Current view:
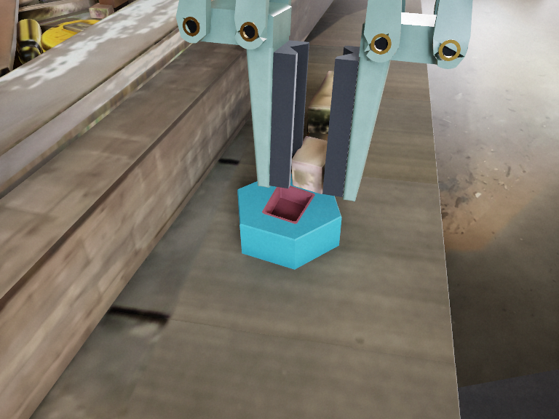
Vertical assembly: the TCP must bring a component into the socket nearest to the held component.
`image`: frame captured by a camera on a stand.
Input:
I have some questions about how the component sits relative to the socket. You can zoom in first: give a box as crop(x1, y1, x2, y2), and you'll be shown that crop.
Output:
crop(250, 110, 420, 280)
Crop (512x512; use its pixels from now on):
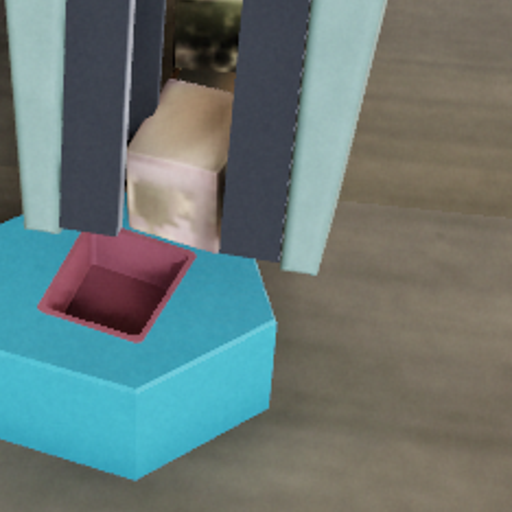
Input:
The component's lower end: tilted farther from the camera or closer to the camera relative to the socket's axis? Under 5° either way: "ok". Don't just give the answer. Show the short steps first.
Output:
Lower end at [192, 199]
10 mm back along its center line: [195, 138]
If it were straight, that would be at [195, 137]
The difference has a component of 1.2 px closer to the camera
At about 4.07 px/mm, that's 1.2 / 4.07 = 0.3 mm
Its tail end leans asin(0.3 / 10) = 2° that way, so its lower end points farther from the camera
Final answer: ok
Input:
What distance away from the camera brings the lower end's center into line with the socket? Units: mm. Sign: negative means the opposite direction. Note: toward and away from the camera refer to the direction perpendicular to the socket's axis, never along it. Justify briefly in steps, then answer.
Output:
Lower end at [192, 199], socket at [113, 277]
Gap along the axis ≈ 16.2 mm
Pushed straight in, it lands at [188, 292]
Its miss has a component of 13.4 px closer to the camera
Scale that way ≈ 4.27 px/mm
Offset = 13.4 / 4.27 = 3.1 mm
Final answer: 3.1
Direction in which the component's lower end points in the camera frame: [0.01, 0.76, 0.65]
